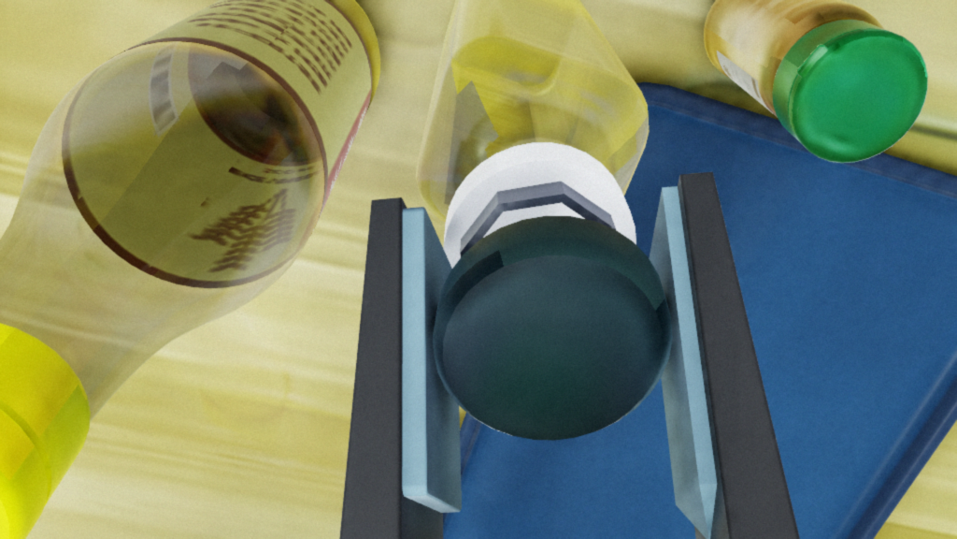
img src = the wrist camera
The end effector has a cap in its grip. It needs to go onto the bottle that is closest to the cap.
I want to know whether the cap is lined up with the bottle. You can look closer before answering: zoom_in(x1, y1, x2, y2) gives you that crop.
zoom_in(380, 90, 760, 470)
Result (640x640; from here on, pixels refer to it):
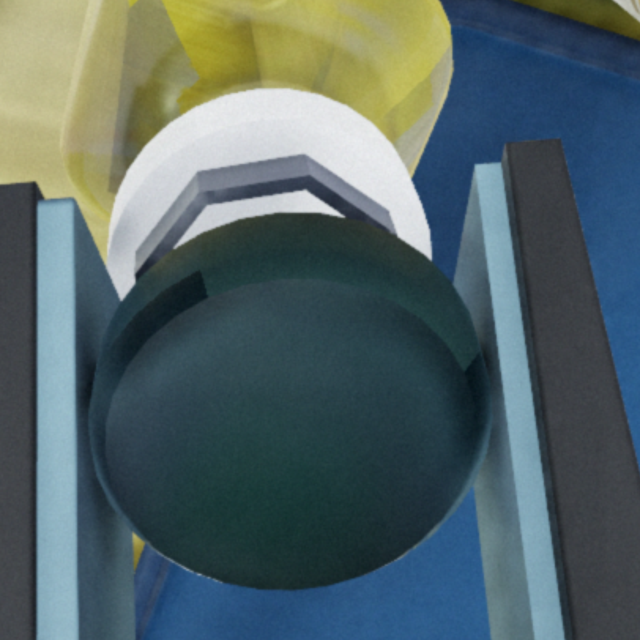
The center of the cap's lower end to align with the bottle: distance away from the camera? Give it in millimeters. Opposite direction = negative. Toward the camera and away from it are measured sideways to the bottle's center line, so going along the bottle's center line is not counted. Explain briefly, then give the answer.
Leading end at [286, 385], bottle at [272, 303]
Gap along the axis ≈ 19.0 mm
Pushed straight on, it lands at [271, 285]
Its miss has a component of 17.9 px toward the camera
Scale that way ≈ 9.3 px/mm
Offset = 17.9 / 9.3 = 1.9 mm
Final answer: 1.9
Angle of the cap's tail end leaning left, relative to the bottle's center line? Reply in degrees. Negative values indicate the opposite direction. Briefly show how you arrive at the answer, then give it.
Leading end at [286, 385]
10 mm back along its center line: [288, 451]
If it were straight, that would be at [295, 451]
The difference has a component of 7.8 px left
At about 13.05 px/mm, that's 7.8 / 13.05 = 0.6 mm
Its tail end leans asin(0.6 / 10) = 3° that way, so its leading end points right
Final answer: 3
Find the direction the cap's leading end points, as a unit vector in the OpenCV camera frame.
[0.07, -0.45, 0.89]
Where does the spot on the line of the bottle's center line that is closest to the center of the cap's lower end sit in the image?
[287, 405]
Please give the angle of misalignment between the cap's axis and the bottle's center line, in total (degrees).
3°
